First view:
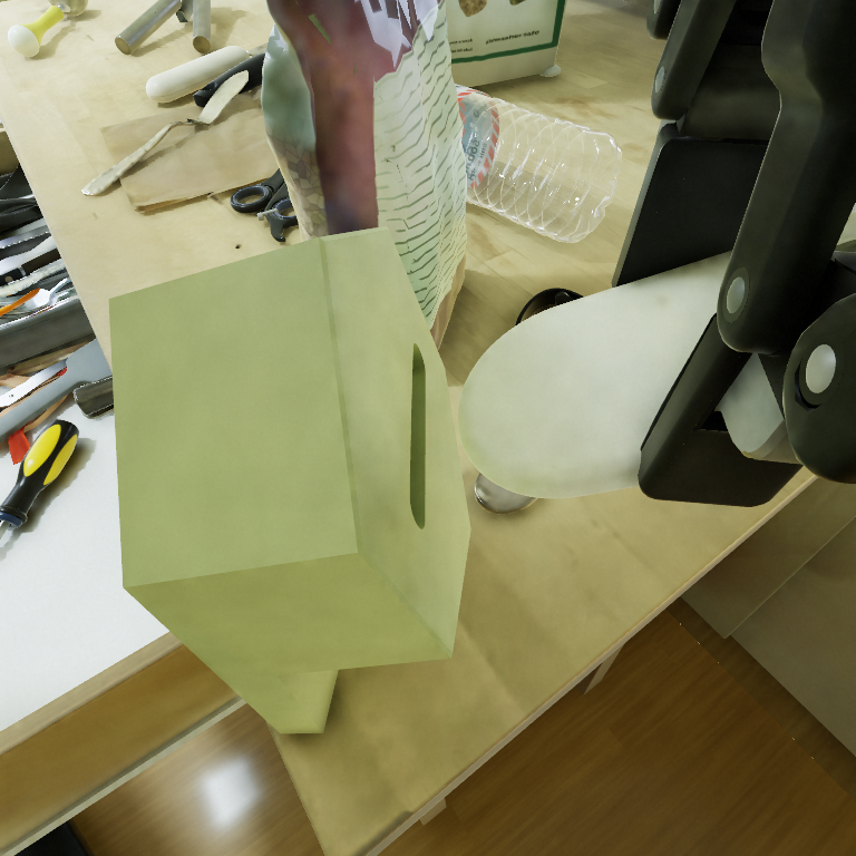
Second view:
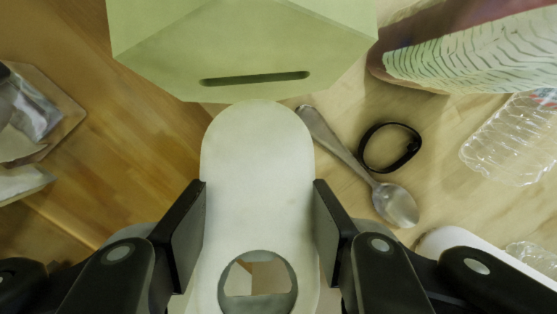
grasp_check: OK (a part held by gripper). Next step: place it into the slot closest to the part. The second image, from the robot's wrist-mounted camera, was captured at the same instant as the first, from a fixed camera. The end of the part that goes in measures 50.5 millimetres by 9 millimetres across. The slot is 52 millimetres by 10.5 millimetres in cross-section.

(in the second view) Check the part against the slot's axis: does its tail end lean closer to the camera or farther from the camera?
Closer

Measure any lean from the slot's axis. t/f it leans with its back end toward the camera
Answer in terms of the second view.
true

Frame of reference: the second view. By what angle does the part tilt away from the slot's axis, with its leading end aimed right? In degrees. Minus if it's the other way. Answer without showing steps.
6

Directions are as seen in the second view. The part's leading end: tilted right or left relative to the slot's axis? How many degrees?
6° right

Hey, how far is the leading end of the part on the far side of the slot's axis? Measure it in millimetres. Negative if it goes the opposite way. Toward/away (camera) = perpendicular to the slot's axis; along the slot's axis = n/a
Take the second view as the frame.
0.6

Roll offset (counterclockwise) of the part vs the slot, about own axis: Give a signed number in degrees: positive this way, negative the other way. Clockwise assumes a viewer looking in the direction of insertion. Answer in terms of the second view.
-1

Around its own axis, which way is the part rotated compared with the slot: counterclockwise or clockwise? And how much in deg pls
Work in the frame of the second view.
1° clockwise
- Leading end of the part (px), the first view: [459, 418]
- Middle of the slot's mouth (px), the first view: [418, 426]
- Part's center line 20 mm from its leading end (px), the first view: [543, 396]
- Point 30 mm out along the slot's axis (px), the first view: [548, 400]
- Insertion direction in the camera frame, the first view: [-0.95, 0.19, 0.23]
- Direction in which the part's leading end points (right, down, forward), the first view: [-0.87, 0.23, 0.44]
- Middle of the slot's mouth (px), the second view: [255, 79]
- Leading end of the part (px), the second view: [258, 100]
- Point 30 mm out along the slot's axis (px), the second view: [262, 143]
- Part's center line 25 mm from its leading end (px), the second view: [258, 152]
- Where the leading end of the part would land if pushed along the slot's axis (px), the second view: [256, 79]
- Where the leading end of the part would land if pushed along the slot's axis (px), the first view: [419, 426]

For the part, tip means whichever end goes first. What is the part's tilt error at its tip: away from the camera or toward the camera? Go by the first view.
The tip is off by 13° away from the camera.

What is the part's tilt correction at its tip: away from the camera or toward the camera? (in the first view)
The tip needs 13° toward the camera.
